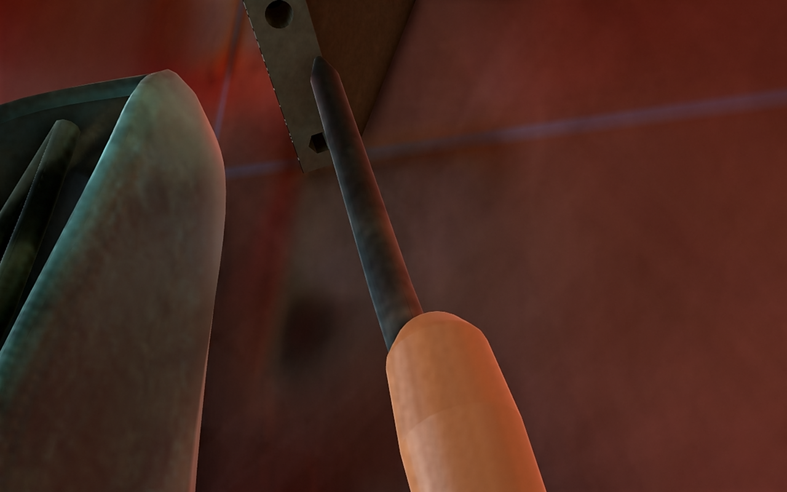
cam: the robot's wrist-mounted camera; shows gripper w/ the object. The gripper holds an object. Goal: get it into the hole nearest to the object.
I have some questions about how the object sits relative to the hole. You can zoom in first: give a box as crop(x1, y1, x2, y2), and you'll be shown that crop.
crop(210, 0, 400, 190)
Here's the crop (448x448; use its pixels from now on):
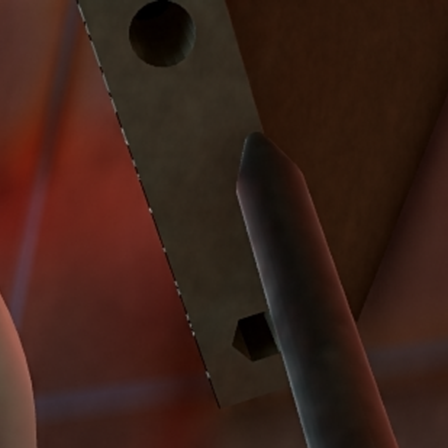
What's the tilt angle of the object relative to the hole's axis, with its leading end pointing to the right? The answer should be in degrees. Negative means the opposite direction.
5
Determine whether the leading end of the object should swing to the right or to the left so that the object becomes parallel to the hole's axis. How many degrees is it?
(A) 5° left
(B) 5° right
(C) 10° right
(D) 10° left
A
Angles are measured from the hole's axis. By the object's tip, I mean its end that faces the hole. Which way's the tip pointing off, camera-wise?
Toward the camera.
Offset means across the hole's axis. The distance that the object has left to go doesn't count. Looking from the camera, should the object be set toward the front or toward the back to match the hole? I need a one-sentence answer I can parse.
It should be set toward the front.
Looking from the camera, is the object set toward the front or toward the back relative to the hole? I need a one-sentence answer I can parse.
It is set toward the back.
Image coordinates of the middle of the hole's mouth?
(162, 34)
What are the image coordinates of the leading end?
(256, 142)
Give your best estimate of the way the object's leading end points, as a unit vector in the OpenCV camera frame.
[-0.21, -0.66, 0.73]
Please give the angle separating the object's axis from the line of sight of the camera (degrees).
27°
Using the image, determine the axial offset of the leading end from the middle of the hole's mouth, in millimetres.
23.5 mm
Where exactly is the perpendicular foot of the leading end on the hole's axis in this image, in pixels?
(201, 123)
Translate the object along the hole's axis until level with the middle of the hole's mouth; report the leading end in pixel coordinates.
(212, 52)
